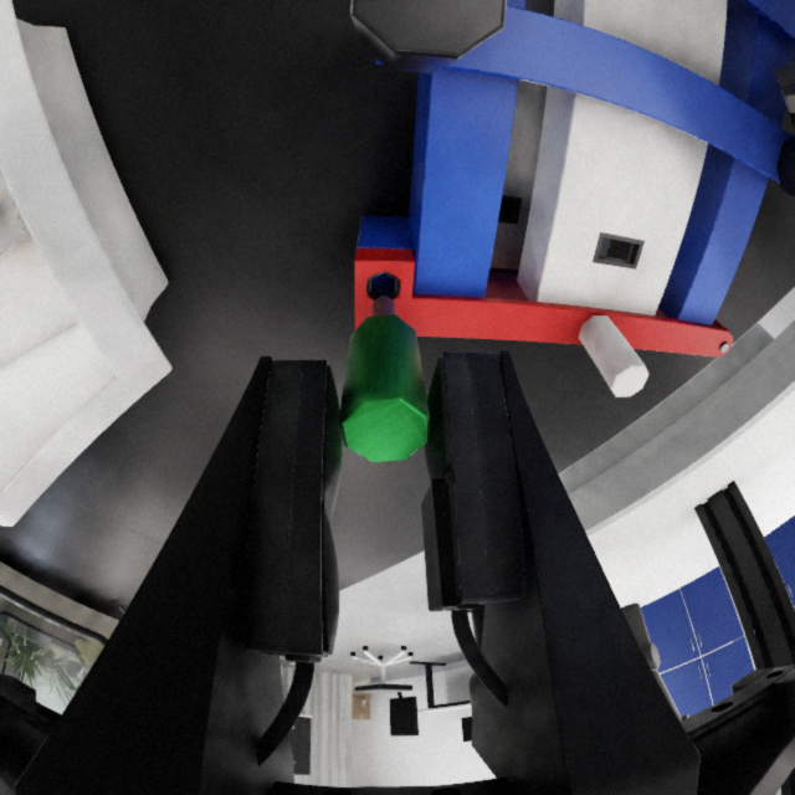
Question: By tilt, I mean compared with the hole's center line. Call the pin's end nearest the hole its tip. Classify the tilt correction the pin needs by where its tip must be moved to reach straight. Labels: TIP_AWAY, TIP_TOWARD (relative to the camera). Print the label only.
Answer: TIP_TOWARD

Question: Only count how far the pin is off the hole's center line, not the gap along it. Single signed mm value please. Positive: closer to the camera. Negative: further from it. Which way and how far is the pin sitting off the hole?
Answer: -2.1
